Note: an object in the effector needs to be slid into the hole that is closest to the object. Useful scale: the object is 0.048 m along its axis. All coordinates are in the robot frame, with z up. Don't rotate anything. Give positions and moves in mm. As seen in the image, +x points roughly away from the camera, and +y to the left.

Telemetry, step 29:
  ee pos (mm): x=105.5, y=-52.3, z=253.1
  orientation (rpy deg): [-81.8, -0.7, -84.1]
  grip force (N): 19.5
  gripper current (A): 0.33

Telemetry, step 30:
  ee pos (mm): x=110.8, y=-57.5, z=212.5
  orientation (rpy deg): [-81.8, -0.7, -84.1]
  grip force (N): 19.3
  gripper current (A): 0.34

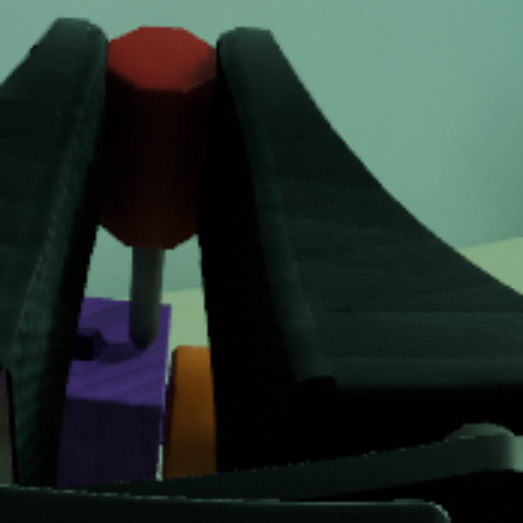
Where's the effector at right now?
x=110.8, y=-57.5, z=212.5
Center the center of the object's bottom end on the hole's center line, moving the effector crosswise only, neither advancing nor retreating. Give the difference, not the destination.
x=-0.7, y=8.4, z=0.0
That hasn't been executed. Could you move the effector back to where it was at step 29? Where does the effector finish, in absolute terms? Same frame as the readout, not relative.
x=105.5, y=-52.3, z=253.1
